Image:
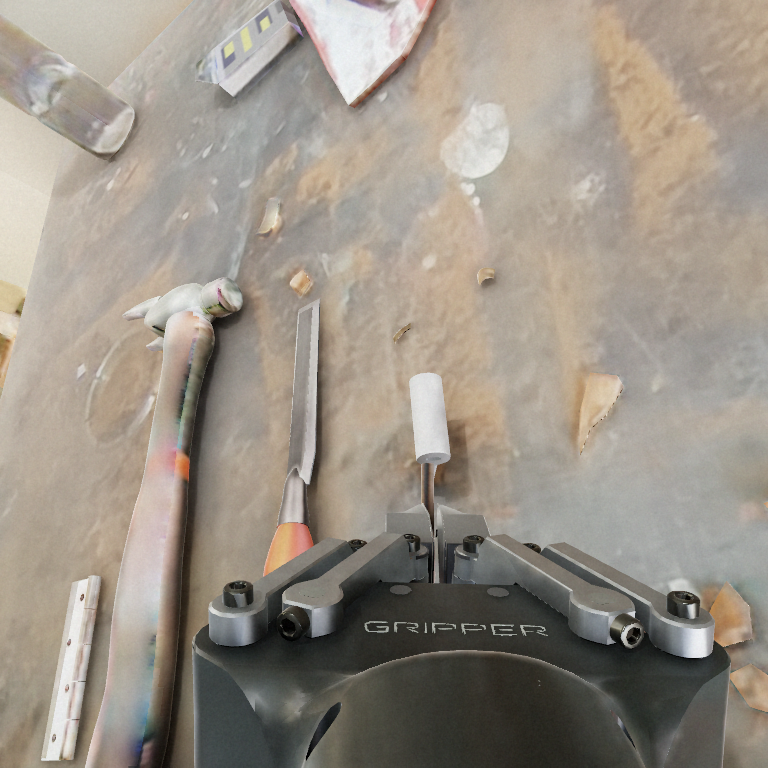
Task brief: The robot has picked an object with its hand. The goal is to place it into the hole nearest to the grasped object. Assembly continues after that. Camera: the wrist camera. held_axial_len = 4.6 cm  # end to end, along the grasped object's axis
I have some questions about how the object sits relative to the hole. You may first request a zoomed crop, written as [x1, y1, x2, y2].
[360, 430, 470, 540]
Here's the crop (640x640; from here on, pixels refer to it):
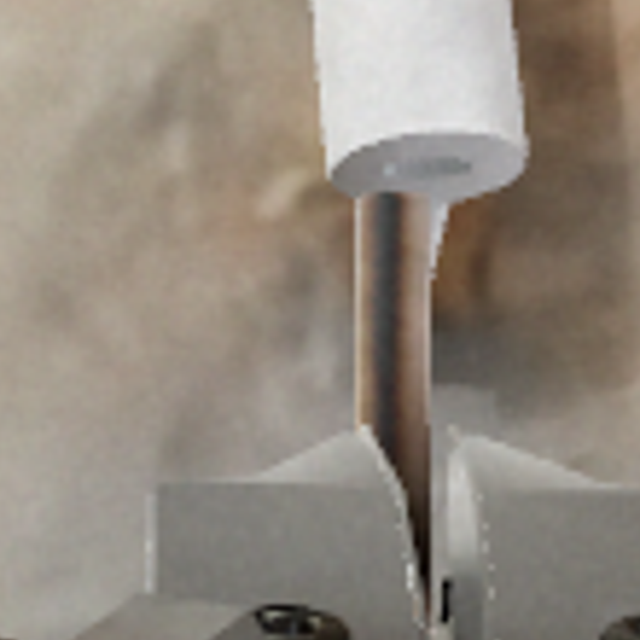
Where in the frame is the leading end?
(392, 196)
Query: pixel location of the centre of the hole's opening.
(427, 168)
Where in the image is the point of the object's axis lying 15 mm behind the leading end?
(396, 431)
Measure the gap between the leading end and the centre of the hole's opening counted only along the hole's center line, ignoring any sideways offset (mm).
4 mm
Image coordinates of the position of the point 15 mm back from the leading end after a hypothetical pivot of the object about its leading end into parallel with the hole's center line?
(415, 431)
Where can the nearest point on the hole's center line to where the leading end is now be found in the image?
(433, 221)
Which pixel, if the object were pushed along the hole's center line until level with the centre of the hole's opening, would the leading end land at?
(387, 142)
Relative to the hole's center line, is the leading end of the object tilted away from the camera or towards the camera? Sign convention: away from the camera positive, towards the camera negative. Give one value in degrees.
1
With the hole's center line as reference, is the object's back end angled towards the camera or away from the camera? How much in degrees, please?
Towards, 1°
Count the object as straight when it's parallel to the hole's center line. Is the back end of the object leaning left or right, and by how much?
Left, 4°
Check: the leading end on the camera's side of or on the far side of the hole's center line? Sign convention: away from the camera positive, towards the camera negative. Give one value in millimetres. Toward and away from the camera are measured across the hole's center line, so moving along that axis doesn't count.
-5
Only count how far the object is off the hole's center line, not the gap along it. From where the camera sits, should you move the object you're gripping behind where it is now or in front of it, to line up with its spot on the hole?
Behind
